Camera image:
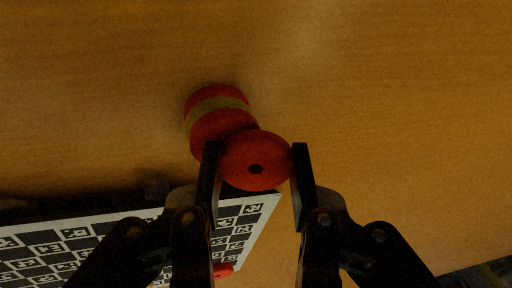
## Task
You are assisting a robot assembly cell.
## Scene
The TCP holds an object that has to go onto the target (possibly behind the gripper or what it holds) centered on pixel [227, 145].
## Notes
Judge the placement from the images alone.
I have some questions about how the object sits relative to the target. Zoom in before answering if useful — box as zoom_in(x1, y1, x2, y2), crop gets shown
zoom_in(150, 40, 330, 220)
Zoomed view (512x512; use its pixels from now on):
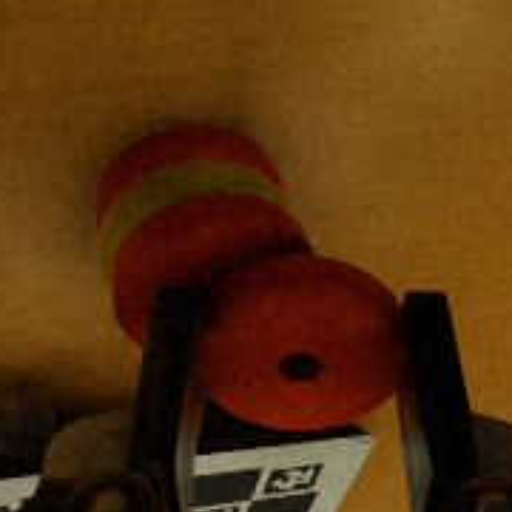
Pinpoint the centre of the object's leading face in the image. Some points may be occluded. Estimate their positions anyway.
(300, 329)
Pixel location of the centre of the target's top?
(220, 300)
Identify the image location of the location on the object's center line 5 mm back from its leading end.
(300, 349)
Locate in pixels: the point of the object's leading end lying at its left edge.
(199, 342)
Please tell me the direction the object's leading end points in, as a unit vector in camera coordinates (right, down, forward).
[0.00, -0.69, 0.72]
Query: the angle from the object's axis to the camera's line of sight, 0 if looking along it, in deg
46°
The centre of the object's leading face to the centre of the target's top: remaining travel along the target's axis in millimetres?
7.5 mm
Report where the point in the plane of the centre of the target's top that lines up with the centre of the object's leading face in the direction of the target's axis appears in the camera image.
(290, 299)
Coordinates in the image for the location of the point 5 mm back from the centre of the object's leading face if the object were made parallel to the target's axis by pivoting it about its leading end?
(307, 350)
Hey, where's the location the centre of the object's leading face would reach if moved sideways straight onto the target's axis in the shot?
(228, 332)
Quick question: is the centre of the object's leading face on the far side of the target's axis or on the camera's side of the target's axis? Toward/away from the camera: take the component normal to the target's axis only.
Far side
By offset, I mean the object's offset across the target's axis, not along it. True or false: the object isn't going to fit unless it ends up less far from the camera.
True
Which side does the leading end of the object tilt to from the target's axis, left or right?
Right
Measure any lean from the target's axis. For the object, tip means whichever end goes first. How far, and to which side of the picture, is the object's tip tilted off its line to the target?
14° to the right
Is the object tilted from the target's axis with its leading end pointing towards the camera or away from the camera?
Away
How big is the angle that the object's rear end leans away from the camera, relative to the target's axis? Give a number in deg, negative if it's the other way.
-8
